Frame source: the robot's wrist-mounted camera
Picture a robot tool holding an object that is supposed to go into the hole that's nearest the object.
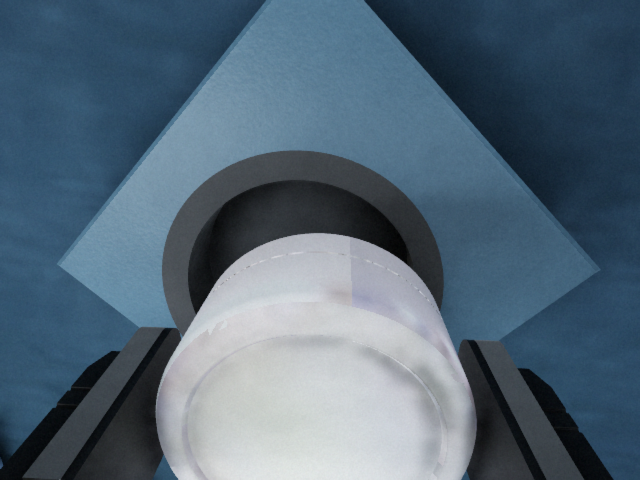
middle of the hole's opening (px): [300, 291]
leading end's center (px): [320, 342]
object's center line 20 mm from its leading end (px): [316, 399]
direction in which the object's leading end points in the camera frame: [0.05, -0.37, 0.93]
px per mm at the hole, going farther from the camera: 3.2
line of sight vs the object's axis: 35.5°
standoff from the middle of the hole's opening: 15 mm
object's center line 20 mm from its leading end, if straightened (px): [314, 399]
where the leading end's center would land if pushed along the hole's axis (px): [324, 310]
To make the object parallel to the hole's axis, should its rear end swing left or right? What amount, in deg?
1.0° left
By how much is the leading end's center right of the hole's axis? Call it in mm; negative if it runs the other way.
8
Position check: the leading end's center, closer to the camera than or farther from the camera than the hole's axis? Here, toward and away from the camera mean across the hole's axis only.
farther
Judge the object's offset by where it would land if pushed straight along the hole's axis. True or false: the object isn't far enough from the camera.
False
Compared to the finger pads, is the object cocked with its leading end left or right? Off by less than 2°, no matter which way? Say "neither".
neither
